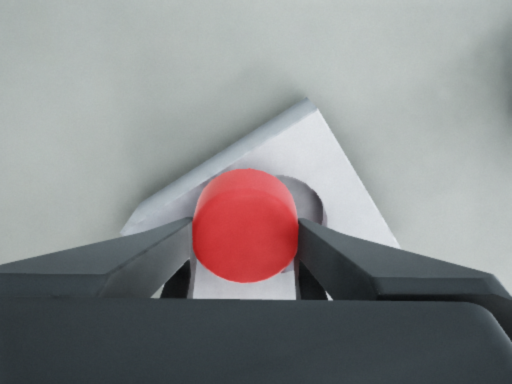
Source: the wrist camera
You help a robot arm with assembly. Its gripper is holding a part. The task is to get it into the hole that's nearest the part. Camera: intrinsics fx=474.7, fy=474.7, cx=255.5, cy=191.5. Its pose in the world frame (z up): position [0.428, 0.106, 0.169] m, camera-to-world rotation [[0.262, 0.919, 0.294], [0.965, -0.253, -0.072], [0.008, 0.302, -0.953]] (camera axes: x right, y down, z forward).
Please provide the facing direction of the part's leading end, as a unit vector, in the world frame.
[-0.10, 0.04, -0.99]

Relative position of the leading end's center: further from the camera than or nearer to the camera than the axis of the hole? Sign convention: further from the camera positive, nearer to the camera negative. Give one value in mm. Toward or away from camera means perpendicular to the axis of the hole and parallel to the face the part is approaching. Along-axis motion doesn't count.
-5.8

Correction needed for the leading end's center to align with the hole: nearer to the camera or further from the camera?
further

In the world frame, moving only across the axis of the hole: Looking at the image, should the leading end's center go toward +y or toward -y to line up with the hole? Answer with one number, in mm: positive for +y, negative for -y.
7.1

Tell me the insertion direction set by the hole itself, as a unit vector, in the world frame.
[0.00, 0.00, -1.00]

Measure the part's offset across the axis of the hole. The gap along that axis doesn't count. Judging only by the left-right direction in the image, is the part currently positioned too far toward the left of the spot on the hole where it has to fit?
Yes

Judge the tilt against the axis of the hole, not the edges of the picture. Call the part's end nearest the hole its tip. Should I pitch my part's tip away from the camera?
Yes.

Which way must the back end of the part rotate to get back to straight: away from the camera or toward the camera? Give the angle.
Toward the camera, 6°

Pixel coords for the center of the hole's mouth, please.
(274, 225)

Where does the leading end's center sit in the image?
(246, 215)

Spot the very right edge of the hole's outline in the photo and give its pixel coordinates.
(327, 223)

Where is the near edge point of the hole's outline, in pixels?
(272, 174)

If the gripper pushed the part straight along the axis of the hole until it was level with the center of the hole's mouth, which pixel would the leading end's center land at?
(246, 210)
